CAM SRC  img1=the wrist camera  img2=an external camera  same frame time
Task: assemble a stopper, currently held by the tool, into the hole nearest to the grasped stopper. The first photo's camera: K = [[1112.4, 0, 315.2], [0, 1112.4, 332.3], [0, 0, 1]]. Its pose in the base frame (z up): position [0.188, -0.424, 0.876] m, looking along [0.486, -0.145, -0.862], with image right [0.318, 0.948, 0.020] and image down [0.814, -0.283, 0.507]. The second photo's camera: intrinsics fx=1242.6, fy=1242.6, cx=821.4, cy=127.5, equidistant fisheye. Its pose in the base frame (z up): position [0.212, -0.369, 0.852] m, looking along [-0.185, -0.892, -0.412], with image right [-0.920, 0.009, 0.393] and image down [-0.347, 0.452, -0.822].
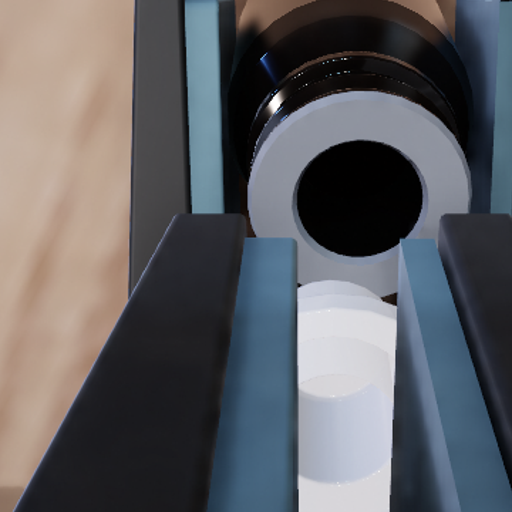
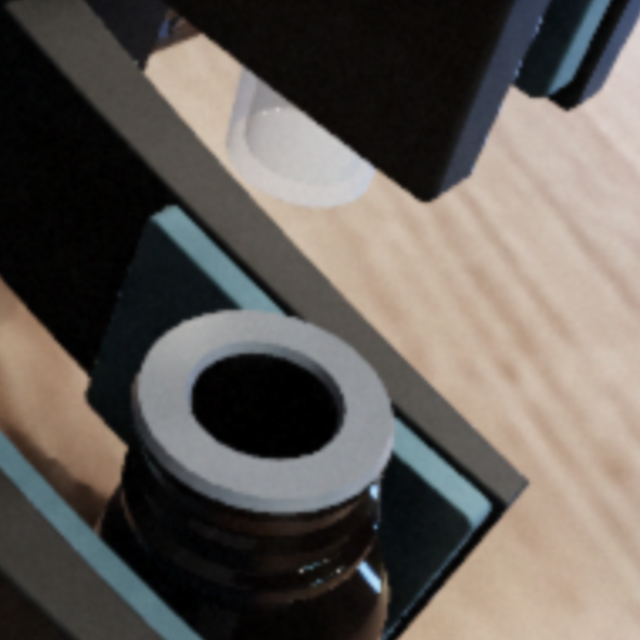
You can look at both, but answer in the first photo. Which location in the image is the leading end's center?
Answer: (330, 342)

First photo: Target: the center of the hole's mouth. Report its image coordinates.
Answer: (360, 204)

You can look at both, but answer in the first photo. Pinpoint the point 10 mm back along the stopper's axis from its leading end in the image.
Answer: (334, 412)

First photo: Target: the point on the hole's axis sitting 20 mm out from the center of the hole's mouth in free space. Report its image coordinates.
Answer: (375, 322)

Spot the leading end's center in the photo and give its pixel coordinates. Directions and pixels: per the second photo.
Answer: (298, 158)

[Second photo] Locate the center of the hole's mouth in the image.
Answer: (266, 398)

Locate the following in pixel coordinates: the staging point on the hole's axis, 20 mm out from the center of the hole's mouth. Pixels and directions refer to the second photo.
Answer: (313, 166)

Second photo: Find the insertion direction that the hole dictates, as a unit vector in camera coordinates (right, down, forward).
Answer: [-0.39, 0.82, 0.41]

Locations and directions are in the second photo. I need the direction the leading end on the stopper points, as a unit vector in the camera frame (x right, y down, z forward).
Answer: [-0.46, 0.79, 0.41]

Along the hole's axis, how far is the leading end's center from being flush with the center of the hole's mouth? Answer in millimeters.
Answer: 18 mm

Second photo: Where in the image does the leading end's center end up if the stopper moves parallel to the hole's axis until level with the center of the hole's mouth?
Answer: (259, 355)

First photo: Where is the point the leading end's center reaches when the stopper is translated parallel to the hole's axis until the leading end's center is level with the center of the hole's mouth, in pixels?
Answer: (324, 237)

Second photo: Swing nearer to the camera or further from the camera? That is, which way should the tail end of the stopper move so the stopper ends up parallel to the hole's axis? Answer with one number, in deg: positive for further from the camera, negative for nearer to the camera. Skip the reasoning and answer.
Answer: 2

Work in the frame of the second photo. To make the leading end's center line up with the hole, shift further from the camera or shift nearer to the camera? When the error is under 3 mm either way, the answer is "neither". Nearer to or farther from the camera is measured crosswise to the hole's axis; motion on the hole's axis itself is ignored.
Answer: Nearer

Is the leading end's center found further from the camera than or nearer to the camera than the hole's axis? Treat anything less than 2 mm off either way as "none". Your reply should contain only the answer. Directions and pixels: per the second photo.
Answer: Further

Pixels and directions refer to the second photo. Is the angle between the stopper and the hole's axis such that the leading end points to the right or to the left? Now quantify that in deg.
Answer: Left, 4°
